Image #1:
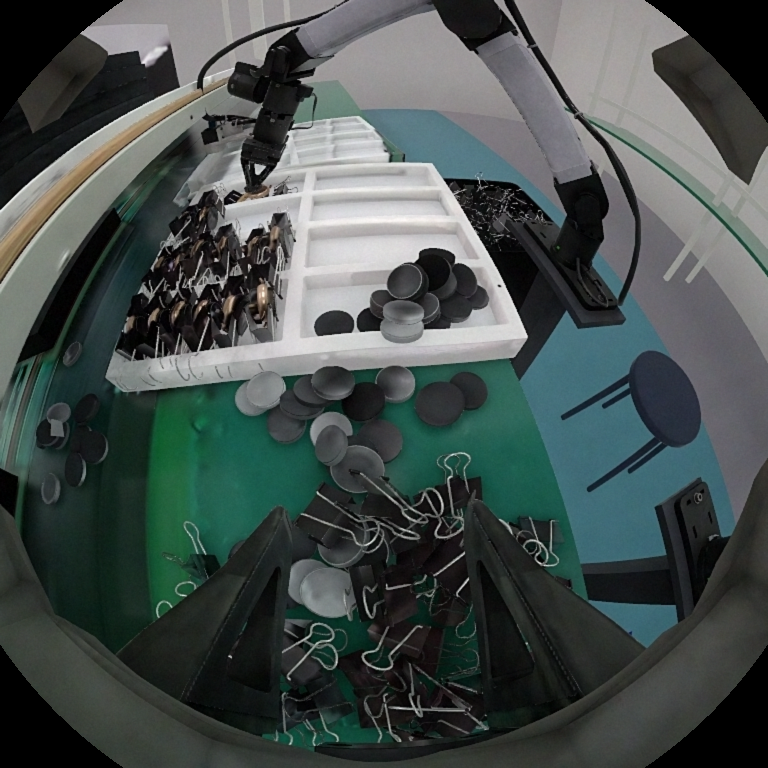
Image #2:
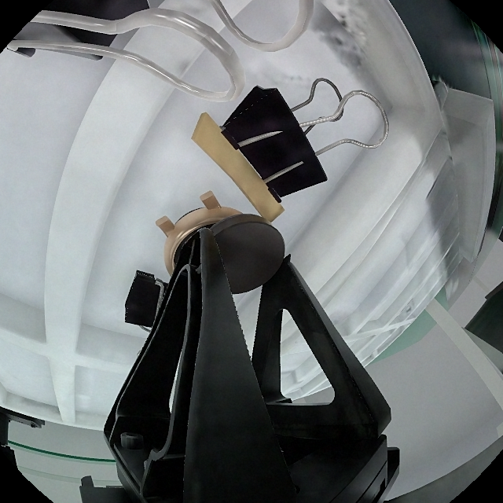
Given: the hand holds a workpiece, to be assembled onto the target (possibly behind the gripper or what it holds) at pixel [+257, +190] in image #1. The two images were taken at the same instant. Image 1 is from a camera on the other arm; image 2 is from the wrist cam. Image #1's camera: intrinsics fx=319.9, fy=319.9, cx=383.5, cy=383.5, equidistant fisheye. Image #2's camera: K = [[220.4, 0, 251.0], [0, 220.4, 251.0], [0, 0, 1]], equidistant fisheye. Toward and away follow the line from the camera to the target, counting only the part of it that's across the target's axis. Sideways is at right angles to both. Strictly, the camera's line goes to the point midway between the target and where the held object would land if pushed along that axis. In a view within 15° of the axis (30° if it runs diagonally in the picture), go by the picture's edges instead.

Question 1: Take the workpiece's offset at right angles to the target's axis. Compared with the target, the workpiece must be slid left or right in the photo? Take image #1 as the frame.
Right
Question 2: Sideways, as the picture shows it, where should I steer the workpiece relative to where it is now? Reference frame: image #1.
Further right
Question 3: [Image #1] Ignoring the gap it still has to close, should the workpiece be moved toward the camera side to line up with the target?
Yes
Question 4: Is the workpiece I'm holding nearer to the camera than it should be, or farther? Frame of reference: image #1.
It's farther than it should be.
